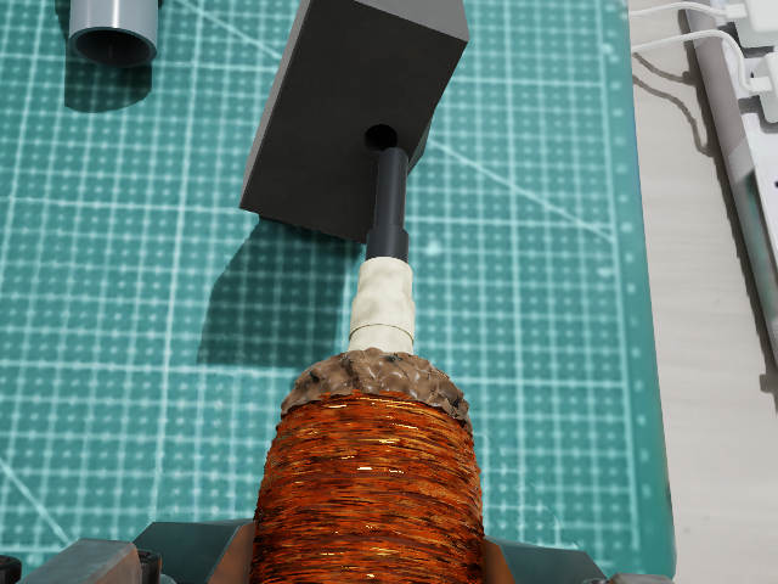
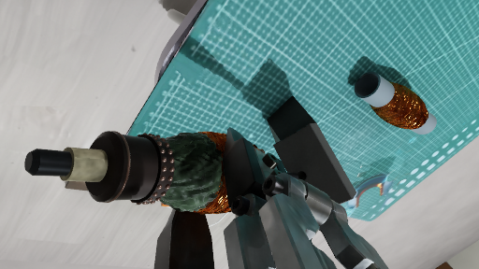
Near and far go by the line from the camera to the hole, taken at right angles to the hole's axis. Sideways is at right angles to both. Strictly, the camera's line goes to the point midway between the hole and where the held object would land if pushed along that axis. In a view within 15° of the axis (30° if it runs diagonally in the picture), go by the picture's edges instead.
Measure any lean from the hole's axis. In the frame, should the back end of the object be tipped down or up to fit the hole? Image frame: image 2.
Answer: down
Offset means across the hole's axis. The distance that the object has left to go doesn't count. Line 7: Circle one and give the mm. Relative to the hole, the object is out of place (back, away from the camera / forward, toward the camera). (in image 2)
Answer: Back, away from the camera, 3.5 mm
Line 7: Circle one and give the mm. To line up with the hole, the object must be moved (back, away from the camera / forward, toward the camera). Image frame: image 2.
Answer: Forward, toward the camera, 3.5 mm
